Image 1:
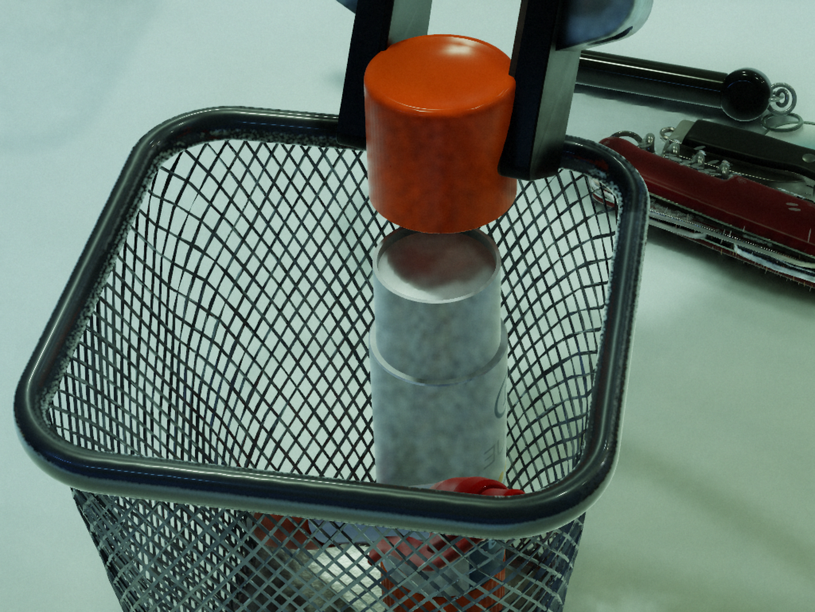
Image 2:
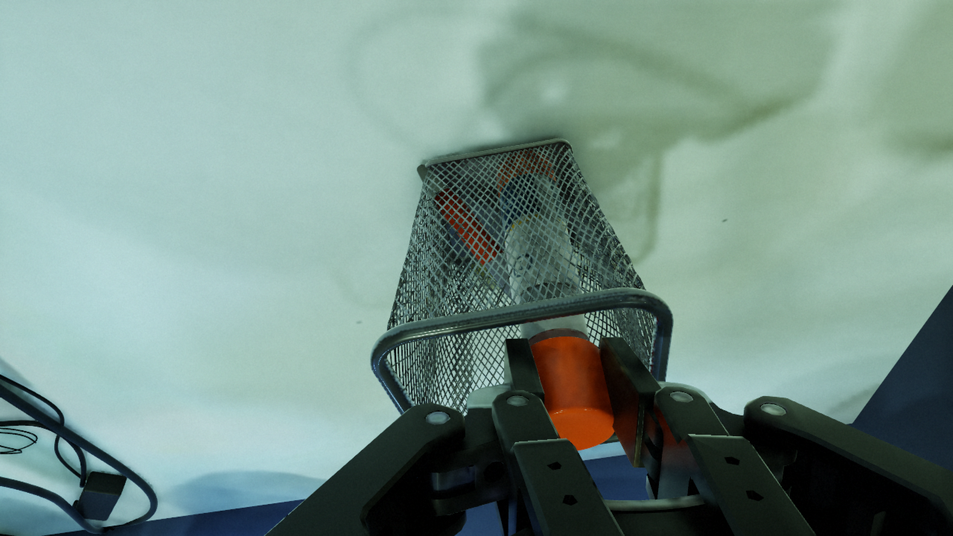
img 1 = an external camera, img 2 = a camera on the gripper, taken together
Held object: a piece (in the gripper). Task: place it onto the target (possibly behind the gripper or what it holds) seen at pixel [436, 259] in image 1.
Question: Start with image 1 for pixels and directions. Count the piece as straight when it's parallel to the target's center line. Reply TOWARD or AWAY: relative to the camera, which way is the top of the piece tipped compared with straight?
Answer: AWAY

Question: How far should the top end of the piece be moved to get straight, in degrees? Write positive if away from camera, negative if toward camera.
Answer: -3°

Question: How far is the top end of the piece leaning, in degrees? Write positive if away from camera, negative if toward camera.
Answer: +3°

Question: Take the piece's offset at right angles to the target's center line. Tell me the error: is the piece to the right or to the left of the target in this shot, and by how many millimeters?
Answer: To the right, 1 millimeter

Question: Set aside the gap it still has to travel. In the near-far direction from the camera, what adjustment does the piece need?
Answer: Move it nearer the camera.

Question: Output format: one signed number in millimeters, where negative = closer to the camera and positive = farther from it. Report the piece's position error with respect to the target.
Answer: 8
